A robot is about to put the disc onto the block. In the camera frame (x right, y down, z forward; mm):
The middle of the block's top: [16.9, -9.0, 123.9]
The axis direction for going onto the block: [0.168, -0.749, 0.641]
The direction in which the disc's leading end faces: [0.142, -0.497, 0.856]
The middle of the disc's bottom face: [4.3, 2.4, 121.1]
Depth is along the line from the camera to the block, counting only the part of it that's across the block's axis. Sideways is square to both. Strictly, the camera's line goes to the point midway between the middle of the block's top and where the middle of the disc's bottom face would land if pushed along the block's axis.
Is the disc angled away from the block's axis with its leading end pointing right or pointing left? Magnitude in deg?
0°
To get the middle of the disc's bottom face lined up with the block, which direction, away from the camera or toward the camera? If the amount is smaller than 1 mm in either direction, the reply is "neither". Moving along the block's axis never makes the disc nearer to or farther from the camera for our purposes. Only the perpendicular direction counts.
toward
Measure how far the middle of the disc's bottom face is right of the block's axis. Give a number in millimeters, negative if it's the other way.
-10.5
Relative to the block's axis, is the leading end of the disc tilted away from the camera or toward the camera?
away
